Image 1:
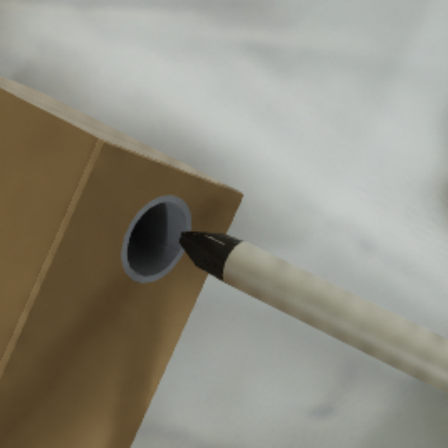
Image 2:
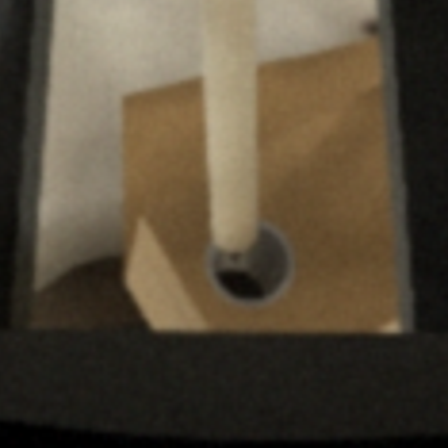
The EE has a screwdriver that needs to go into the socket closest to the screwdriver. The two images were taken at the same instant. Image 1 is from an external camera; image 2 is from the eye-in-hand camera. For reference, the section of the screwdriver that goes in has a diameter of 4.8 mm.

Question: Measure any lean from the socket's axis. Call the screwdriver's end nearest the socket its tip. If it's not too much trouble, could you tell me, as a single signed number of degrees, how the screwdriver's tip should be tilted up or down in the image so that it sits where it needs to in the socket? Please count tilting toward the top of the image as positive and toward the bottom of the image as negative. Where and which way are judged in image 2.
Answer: +9.0°

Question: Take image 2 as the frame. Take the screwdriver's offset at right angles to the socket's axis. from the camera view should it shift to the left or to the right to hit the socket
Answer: to the right

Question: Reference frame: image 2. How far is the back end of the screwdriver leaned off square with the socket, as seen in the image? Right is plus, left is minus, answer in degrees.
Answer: -5.8°

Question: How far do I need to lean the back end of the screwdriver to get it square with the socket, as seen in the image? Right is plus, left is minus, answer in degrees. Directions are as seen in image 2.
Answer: 5.8°

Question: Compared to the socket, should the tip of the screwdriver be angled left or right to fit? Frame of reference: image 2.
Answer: Left.
